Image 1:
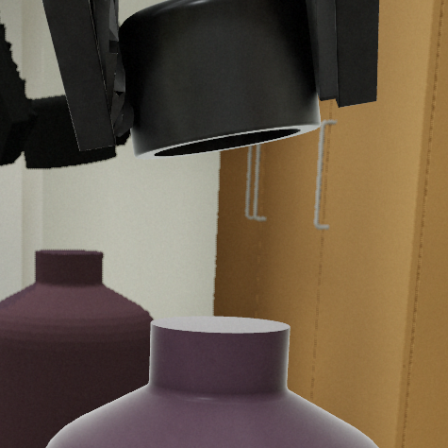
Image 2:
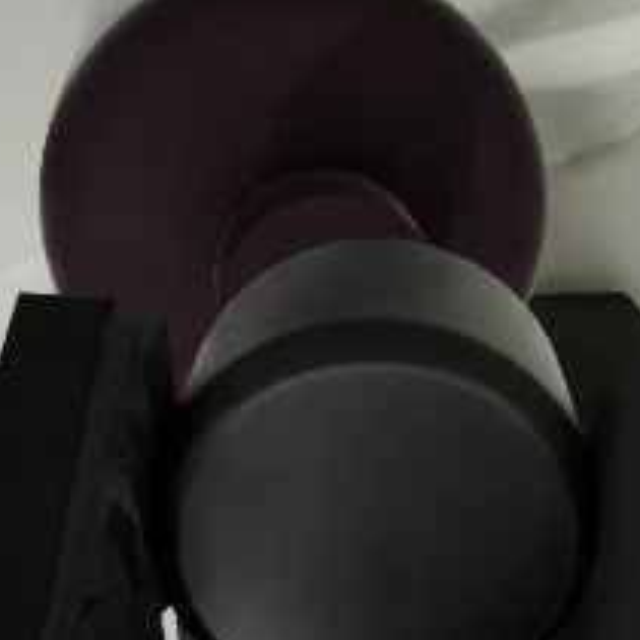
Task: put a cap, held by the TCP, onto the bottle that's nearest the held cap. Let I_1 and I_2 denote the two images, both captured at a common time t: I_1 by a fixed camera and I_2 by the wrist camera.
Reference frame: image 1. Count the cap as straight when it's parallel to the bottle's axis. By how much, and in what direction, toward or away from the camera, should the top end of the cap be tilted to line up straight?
2.1° toward the camera
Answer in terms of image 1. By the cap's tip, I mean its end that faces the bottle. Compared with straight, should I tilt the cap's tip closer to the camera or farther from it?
Farther from the camera.
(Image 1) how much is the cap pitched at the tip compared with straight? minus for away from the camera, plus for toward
+2.1°
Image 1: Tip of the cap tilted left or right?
Right
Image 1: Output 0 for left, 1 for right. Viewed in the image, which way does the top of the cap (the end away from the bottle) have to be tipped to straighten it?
1
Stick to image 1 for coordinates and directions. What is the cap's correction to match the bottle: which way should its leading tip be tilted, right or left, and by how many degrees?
Left, 10.1 degrees
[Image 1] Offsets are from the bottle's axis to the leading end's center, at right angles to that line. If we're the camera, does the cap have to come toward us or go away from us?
toward us
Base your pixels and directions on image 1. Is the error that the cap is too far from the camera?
Yes
